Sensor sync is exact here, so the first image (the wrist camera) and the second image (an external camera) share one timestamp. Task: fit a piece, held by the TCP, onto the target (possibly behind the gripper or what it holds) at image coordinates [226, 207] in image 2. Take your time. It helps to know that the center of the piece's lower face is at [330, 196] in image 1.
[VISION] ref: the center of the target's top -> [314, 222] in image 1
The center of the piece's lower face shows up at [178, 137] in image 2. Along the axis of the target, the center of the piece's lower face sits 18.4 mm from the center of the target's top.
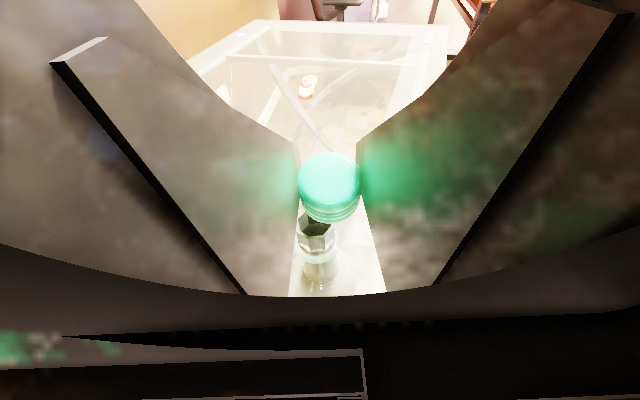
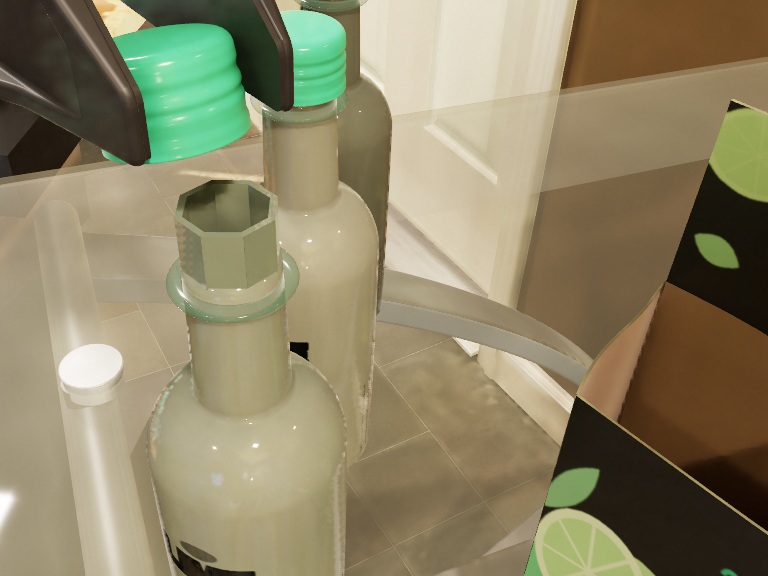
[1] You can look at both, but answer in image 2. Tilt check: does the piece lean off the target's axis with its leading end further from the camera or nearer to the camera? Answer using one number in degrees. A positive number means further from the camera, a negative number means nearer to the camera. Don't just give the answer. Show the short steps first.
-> Leading end at [178, 137]
10 mm back along its center line: [163, 79]
If it were straight, that would be at [171, 83]
The difference has a component of 6.0 px further from the camera
At about 2.77 px/mm, that's 6.0 / 2.77 = 2.2 mm
Its tail end leans asin(2.2 / 10) = 13° that way, so its leading end points nearer to the camera
Answer: -13
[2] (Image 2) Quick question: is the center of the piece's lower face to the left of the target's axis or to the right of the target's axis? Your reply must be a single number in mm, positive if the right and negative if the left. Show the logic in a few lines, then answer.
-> Leading end at [178, 137], target at [226, 207]
Gap along the axis ≈ 18.4 mm
Pushed straight on, it lands at [189, 224]
Its miss has a component of 38.9 px to the left
Scale that way ≈ 5.4 px/mm
Offset = 38.9 / 5.4 = 7.2 mm
Answer: -7.2
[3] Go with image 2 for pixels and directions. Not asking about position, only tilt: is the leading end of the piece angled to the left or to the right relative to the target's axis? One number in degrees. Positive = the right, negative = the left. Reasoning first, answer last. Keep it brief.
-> Leading end at [178, 137]
10 mm back along its center line: [163, 79]
If it were straight, that would be at [171, 83]
The difference has a component of 7.6 px to the left
At about 6.22 px/mm, that's 7.6 / 6.22 = 1.2 mm
Its tail end leans asin(1.2 / 10) = 7° that way, so its leading end points to the right
Answer: 7
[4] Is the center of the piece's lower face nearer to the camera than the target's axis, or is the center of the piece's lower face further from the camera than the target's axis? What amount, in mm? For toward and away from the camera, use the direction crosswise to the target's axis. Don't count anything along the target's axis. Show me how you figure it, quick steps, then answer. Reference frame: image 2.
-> Image 2: leading end at [178, 137], target at [226, 207]
Image 1: leading end at [330, 196], target at [314, 222]
Let g be the gap along the axis, d the offset away from image 2's camera, and s the offset to the right in image 2
s ≈ -7.2 mm
In image 2 it looks 12.5 mm out along the axis: 0.82 g + 0.57 d + 0.02 s = 12.5
In image 1 it looks 10.2 mm out along the axis: 0.58 g - 0.66 d + 0.48 s = 10.2
Solving: g = 18.5 mm, d = -4.4 mm
Answer: 4.4 mm nearer
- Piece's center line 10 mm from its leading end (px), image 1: [329, 185]
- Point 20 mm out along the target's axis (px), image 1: [310, 195]
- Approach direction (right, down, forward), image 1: [0.06, 0.65, 0.76]
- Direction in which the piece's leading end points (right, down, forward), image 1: [0.06, 0.44, 0.90]
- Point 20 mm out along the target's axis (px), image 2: [218, 113]
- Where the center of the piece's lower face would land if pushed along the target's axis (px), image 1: [331, 220]
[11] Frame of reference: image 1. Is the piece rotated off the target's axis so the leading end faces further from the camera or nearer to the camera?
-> Further
